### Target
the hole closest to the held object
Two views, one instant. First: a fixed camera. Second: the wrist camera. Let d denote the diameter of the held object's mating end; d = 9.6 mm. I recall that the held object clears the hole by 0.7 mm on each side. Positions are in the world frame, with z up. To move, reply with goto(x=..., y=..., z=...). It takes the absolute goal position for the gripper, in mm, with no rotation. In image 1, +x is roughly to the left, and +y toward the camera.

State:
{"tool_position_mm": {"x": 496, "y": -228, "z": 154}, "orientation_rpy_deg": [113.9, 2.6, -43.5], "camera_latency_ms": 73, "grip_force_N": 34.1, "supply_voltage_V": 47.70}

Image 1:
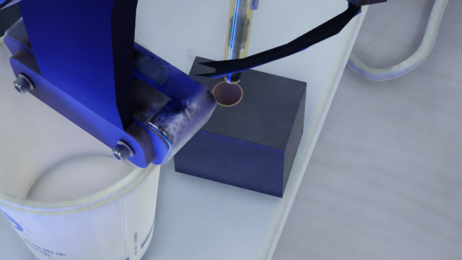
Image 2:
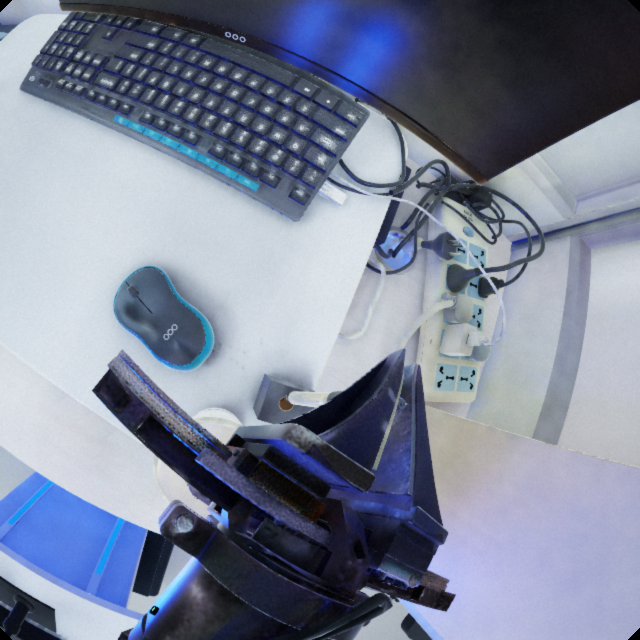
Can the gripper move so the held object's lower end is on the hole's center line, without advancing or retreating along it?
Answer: goto(x=498, y=-222, z=154)
